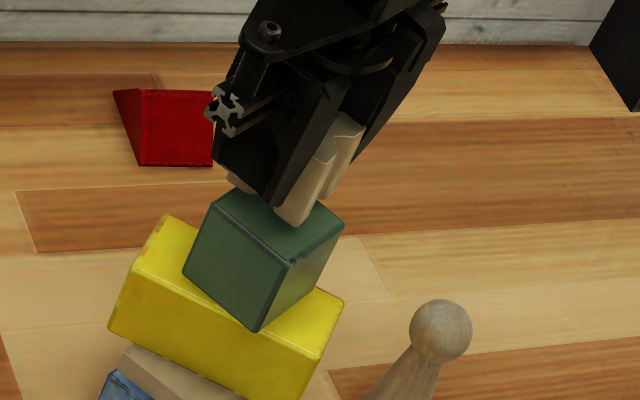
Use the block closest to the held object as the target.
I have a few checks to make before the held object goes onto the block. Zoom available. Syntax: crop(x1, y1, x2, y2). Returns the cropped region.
crop(180, 60, 400, 280)
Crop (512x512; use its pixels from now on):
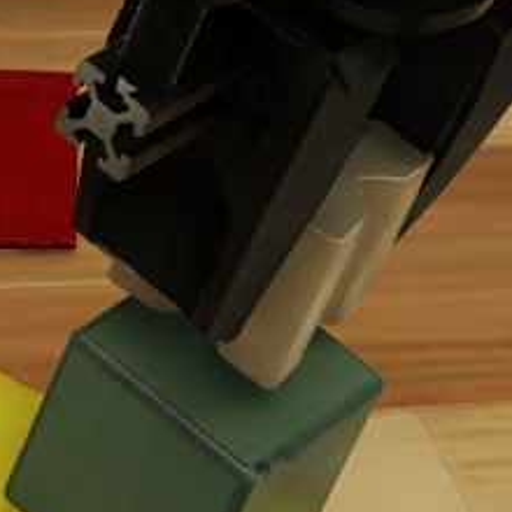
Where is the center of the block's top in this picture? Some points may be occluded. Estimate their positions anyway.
[232, 353]
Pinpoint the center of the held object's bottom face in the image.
[238, 289]
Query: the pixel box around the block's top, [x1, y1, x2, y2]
[68, 235, 392, 480]
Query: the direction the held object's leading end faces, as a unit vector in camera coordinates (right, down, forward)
[-0.33, 0.70, 0.64]
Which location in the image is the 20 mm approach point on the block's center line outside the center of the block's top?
[288, 235]
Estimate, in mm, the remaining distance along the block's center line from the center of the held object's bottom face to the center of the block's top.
2.5 mm
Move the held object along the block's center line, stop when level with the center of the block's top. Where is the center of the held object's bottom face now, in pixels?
[231, 303]
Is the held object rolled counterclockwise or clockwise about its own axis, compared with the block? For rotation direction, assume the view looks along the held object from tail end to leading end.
Counterclockwise
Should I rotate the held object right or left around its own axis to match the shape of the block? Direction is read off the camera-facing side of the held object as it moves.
Left
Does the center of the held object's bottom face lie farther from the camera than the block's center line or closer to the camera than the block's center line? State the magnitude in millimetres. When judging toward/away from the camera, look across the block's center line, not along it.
8.4 mm farther
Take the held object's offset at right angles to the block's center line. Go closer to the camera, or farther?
Closer.
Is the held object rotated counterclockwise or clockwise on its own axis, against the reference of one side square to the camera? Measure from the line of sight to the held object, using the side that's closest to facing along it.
Clockwise
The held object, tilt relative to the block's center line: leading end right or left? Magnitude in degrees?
1 deg right
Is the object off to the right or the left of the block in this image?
The left
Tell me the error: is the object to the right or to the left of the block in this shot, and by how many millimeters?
To the left, 2.7 millimeters
